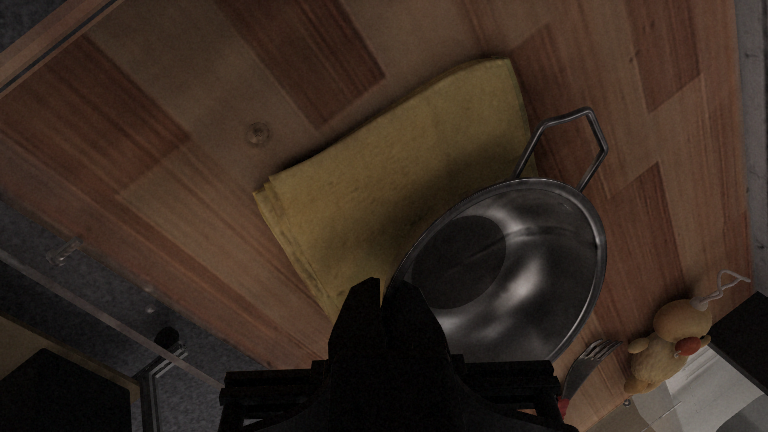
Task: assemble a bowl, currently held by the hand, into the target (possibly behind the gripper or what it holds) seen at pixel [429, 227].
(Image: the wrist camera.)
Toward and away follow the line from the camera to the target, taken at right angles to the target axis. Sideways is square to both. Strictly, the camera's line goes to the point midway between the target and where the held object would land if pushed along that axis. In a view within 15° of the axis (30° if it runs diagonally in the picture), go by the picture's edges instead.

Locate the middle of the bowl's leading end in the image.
[459, 263]
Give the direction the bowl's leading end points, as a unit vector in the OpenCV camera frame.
[-0.39, -0.43, 0.82]
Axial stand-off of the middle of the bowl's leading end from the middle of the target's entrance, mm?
5 mm
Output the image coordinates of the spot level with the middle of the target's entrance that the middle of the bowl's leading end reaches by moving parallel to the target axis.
[452, 255]
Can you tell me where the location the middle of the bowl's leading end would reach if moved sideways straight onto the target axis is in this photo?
[435, 235]
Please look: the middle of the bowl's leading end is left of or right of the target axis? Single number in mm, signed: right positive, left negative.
0
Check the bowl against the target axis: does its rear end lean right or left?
Right
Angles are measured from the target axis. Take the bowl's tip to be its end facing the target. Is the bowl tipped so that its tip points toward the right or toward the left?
Its tip points toward the left.
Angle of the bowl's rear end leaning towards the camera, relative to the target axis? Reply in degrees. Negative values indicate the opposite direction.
+5.4
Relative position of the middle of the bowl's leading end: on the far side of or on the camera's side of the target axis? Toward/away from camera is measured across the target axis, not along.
Far side
